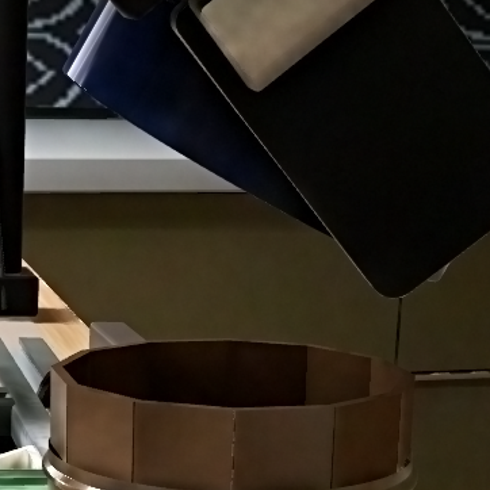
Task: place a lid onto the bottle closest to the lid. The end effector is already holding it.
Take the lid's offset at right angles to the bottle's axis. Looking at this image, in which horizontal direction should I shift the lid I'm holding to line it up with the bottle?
To the left.

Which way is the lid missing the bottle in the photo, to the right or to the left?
It's missing it to the right.

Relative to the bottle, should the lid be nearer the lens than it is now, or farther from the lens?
Farther

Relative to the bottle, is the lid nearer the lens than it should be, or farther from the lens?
Nearer

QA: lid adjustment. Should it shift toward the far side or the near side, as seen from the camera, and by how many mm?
Far side, 2.2 mm

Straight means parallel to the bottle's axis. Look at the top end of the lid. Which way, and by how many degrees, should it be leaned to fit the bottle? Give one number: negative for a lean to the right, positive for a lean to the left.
+27°
